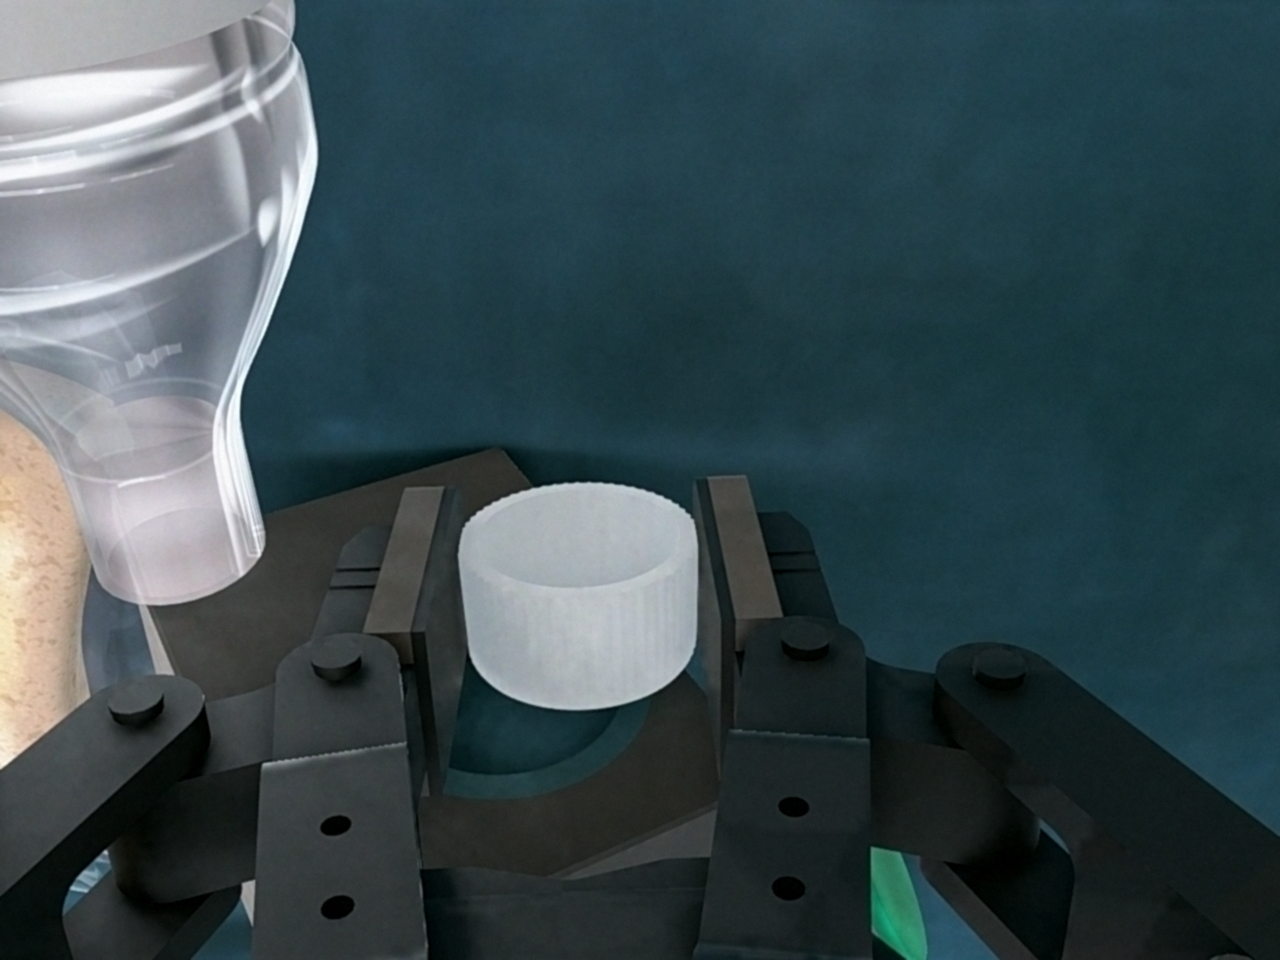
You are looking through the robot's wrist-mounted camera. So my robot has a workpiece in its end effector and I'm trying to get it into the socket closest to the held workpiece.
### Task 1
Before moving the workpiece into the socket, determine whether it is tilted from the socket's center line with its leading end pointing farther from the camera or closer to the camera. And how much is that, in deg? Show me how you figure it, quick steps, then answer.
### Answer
Leading end at (583, 648)
10 mm back along its center line: (580, 585)
If it were straight, that would be at (583, 592)
The difference has a component of 8.6 px farther from the camera
At about 4.98 px/mm, that's 8.6 / 4.98 = 1.7 mm
Its tail end leans asin(1.7 / 10) = 10° that way, so its leading end points closer to the camera
=> Closer, 10 deg

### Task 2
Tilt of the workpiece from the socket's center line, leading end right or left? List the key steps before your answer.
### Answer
Leading end at (583, 648)
10 mm back along its center line: (580, 585)
If it were straight, that would be at (583, 592)
The difference has a component of 2.2 px left
At about 7.58 px/mm, that's 2.2 / 7.58 = 0.3 mm
Its tail end leans asin(0.3 / 10) = 2° that way, so its leading end points right
=> Right

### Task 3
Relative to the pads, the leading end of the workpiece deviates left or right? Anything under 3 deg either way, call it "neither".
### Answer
neither

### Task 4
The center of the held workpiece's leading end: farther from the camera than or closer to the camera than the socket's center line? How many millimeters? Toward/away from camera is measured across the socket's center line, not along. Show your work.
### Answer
Leading end at (583, 648), socket at (503, 683)
Gap along the axis ≈ 9.3 mm
Pushed straight in, it lands at (583, 697)
Its miss has a component of 16.5 px closer to the camera
Scale that way ≈ 5.1 px/mm
Offset = 16.5 / 5.1 = 3.2 mm
=> Closer, 3.2 mm
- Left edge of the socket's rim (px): (383, 687)
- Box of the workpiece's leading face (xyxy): [470, 590, 694, 715]
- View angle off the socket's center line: 45 deg
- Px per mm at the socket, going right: 7.1
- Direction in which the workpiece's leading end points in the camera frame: [0.02, 0.90, 0.44]
